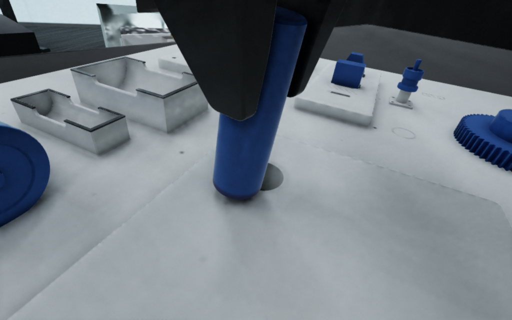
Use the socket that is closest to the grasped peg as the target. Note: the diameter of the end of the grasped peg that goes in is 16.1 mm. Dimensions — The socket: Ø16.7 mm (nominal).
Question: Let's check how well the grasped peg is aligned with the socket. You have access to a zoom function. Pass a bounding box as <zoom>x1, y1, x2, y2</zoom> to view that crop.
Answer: <zoom>120, 90, 280, 250</zoom>
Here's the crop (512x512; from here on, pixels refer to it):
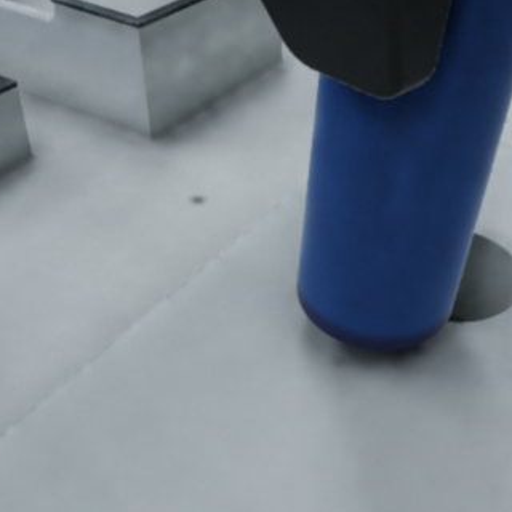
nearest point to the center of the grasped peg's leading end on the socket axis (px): [452, 249]
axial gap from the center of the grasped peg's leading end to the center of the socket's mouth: 3.0 mm
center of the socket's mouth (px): [449, 270]
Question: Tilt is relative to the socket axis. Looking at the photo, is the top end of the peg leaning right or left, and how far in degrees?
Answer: Right, 5°
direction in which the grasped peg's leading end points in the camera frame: [-0.18, 0.75, 0.63]
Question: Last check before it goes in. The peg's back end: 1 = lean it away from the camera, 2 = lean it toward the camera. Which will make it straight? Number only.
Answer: 1
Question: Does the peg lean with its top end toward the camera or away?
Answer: toward
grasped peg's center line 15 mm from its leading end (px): [398, 178]
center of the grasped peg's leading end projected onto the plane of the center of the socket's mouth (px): [373, 315]
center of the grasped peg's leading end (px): [375, 293]
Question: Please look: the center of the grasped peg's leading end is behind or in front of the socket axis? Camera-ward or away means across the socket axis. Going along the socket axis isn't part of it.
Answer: in front
